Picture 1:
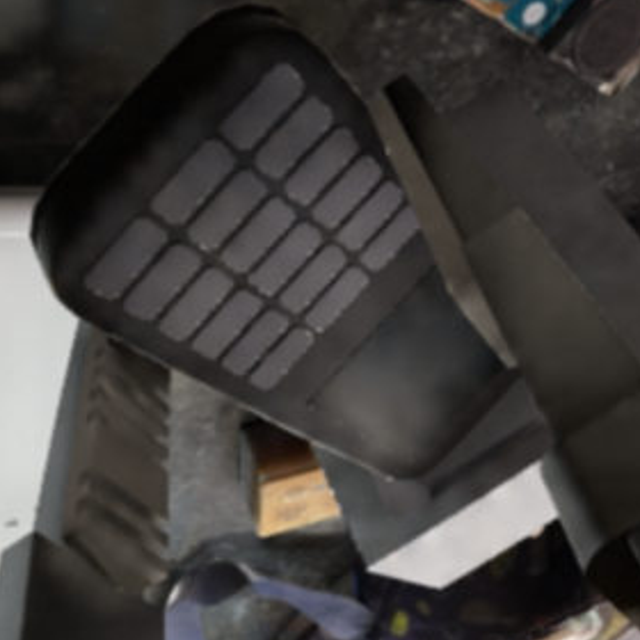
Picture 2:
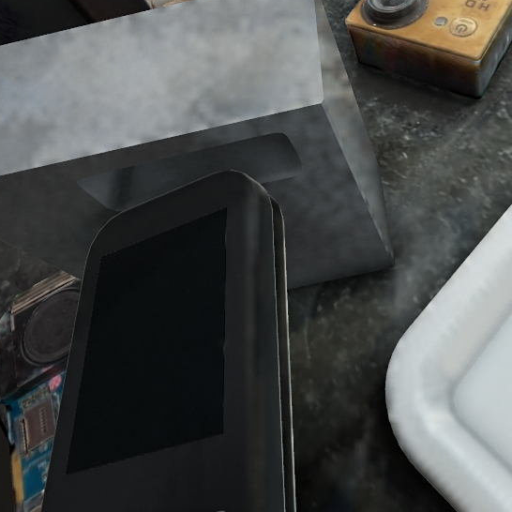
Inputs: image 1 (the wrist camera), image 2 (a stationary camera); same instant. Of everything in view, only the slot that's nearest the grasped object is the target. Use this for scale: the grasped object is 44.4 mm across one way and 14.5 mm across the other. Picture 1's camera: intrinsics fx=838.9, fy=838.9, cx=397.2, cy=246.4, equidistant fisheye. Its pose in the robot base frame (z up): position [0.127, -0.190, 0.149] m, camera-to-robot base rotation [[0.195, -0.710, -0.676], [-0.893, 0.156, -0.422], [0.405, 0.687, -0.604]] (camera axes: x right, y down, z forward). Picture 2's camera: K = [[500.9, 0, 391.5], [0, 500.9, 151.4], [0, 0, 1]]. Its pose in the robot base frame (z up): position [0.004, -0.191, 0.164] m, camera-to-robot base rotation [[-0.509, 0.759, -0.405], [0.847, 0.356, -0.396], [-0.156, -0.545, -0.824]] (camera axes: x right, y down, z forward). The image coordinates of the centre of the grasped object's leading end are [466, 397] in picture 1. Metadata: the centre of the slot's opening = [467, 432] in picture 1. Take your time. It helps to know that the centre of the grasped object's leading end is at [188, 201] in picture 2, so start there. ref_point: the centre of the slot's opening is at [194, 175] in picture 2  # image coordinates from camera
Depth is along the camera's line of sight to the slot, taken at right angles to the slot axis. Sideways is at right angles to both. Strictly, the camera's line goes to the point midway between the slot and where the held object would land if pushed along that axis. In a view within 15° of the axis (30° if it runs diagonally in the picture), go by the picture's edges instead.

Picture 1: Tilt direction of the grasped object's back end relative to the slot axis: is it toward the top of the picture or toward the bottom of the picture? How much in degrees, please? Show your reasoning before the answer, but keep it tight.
Leading end at [466, 397]
50 mm back along its center line: [353, 307]
If it were straight, that would be at [357, 304]
The difference has a component of 1.7 px toward the bottom of the picture
At about 5.62 px/mm, that's 1.7 / 5.62 = 0.3 mm
Its back end leans asin(0.3 / 50) = 0° that way
Final answer: 0°

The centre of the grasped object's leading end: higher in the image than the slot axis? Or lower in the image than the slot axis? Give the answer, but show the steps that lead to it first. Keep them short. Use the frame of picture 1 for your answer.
Leading end at [466, 397], slot at [467, 432]
Gap along the axis ≈ 2.7 mm
Pushed straight in, it lands at [471, 400]
Its miss has a component of 31.2 px toward the top of the picture
Scale that way ≈ 4.47 px/mm
Offset = 31.2 / 4.47 = 7.0 mm
Final answer: Higher

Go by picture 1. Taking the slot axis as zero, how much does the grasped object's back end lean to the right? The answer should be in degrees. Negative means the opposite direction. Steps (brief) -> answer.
Leading end at [466, 397]
50 mm back along its center line: [353, 307]
If it were straight, that would be at [357, 304]
The difference has a component of 3.8 px to the left
At about 5.62 px/mm, that's 3.8 / 5.62 = 0.7 mm
Its back end leans asin(0.7 / 50) = 1° that way, so its leading end points to the right
Final answer: -1

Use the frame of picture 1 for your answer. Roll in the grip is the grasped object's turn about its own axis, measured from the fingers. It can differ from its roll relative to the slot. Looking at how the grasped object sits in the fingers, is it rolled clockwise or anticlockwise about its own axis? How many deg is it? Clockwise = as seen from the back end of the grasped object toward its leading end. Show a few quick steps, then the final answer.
Across its leading end, its midline runs from [410, 455] to [523, 337]
Square in the fingers, that would run from [399, 439] to [536, 353]
So it's rolled about 16° anticlockwise
Final answer: Anticlockwise, 16°

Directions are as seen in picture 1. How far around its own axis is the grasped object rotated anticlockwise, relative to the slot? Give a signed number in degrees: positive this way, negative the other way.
13

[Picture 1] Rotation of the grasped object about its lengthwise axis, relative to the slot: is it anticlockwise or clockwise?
Anticlockwise
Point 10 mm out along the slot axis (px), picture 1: [450, 420]
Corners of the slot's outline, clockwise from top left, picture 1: [361, 458], [539, 338], [580, 400], [393, 523]
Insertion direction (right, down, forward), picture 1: [0.42, 0.45, 0.79]
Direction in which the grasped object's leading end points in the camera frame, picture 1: [0.43, 0.44, 0.79]
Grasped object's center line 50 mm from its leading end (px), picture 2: [169, 453]
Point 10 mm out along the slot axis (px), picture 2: [190, 215]
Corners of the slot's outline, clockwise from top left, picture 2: [67, 179], [284, 130], [309, 173], [117, 215]
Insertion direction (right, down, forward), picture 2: [-0.15, -0.81, 0.56]
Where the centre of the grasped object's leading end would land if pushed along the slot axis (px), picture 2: [189, 191]

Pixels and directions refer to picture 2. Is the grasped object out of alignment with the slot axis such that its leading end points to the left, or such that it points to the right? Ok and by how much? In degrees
Left, 1°

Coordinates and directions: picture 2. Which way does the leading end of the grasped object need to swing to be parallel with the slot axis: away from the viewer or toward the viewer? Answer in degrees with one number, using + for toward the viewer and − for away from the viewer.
0

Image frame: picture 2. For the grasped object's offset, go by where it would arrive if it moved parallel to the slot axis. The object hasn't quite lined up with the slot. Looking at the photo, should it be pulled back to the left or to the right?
It should be pulled back to the right.

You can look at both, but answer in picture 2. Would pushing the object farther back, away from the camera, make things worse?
Yes
